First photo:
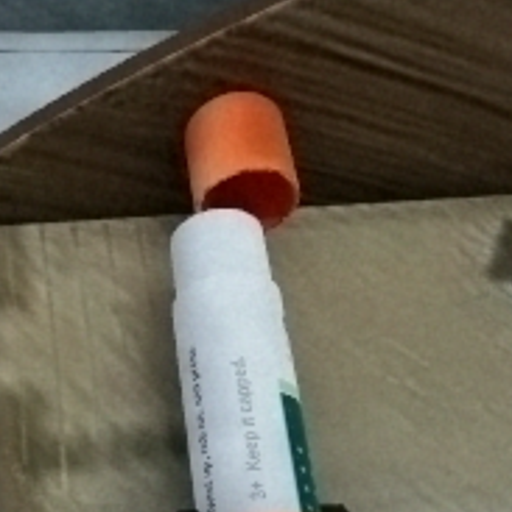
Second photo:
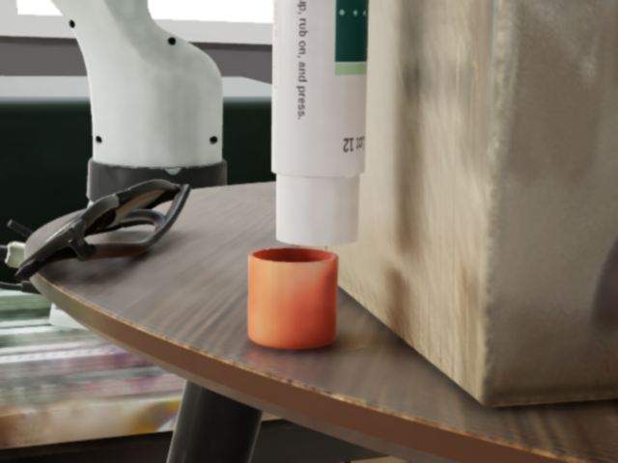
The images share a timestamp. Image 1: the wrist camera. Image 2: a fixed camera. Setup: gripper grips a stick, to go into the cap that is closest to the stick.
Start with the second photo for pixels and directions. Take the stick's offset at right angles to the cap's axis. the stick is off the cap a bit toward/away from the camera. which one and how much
toward, 7 mm
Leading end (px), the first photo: (216, 240)
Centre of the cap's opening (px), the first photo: (247, 205)
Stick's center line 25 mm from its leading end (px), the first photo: (229, 323)
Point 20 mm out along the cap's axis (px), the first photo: (260, 270)
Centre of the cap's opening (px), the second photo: (293, 255)
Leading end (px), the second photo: (317, 238)
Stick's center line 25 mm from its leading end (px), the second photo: (318, 151)
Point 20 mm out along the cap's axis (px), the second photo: (294, 187)
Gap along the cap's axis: 6 mm
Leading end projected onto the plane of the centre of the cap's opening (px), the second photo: (316, 259)
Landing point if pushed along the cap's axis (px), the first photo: (213, 220)
